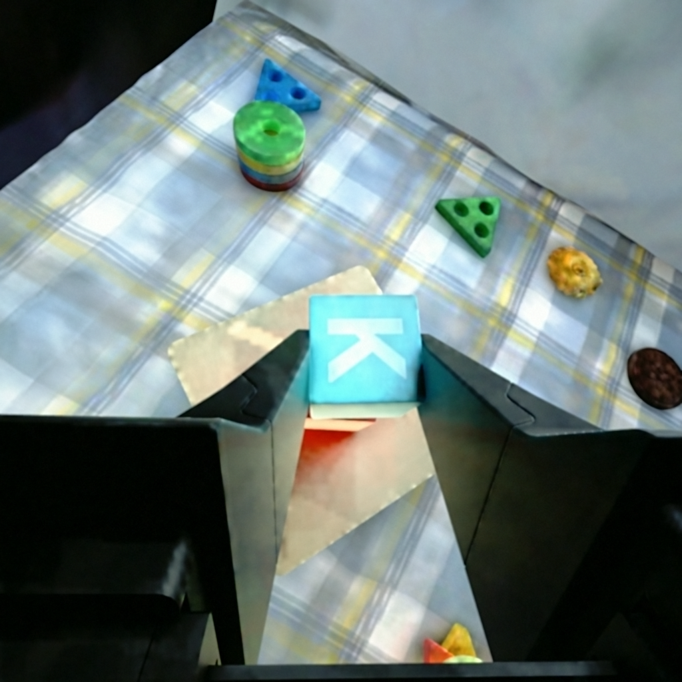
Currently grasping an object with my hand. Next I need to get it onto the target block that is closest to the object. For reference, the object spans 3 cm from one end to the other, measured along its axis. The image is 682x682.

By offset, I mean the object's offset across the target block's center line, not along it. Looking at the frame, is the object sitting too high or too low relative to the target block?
Too low

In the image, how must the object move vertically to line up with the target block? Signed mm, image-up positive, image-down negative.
+3.3 mm

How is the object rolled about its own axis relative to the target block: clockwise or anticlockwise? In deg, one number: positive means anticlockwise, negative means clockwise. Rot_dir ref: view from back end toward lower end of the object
3

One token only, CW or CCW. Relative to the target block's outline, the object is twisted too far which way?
CCW
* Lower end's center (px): (355, 373)
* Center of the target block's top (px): (341, 382)
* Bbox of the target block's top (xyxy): [301, 343, 377, 422]
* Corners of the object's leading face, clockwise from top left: (310, 331), (395, 330), (402, 417), (310, 419)
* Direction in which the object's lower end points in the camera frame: [-0.06, 0.31, 0.95]
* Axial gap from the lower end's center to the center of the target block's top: 27.2 mm
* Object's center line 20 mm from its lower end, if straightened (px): (372, 355)
